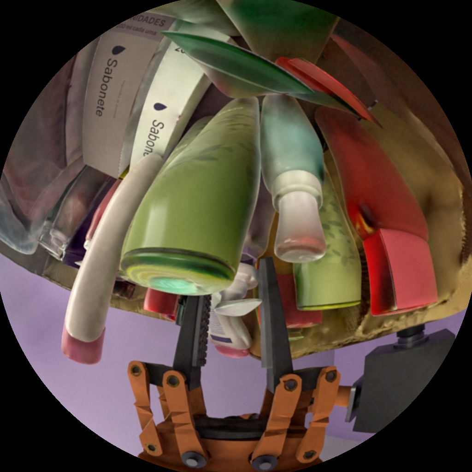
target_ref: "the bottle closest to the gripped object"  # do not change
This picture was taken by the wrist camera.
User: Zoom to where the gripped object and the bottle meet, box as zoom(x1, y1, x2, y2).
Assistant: zoom(180, 230, 280, 330)
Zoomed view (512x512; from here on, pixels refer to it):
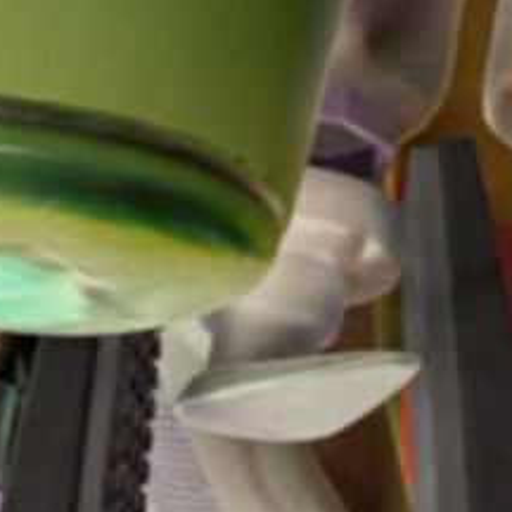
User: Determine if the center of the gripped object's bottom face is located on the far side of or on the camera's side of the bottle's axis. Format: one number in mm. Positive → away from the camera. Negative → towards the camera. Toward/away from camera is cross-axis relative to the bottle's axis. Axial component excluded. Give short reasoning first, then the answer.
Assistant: Leading end at (290, 218), bottle at (294, 154)
Gap along the axis ≈ 6.6 mm
Pushed straight on, it lands at (294, 172)
Its miss has a component of 17.1 px away from the camera
Scale that way ≈ 2.87 px/mm
Offset = 17.1 / 2.87 = 6.0 mm
Answer: 6.0
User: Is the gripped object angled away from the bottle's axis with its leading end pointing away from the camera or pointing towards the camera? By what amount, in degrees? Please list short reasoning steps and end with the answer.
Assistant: Leading end at (290, 218)
20 mm back along its center line: (275, 361)
If it were straight, that would be at (274, 366)
The difference has a component of 3.6 px towards the camera
At about 1.22 px/mm, that's 3.6 / 1.22 = 3.0 mm
Its rear end leans asin(3.0 / 20) = 9° that way, so its leading end points away from the camera
Answer: 9° away
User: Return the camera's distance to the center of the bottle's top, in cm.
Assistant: 11.0 cm
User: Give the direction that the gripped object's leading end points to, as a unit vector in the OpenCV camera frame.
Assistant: [0.09, -0.77, 0.64]
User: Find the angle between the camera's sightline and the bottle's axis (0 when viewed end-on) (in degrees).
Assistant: 67
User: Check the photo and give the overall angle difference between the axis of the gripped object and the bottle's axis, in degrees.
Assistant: 8
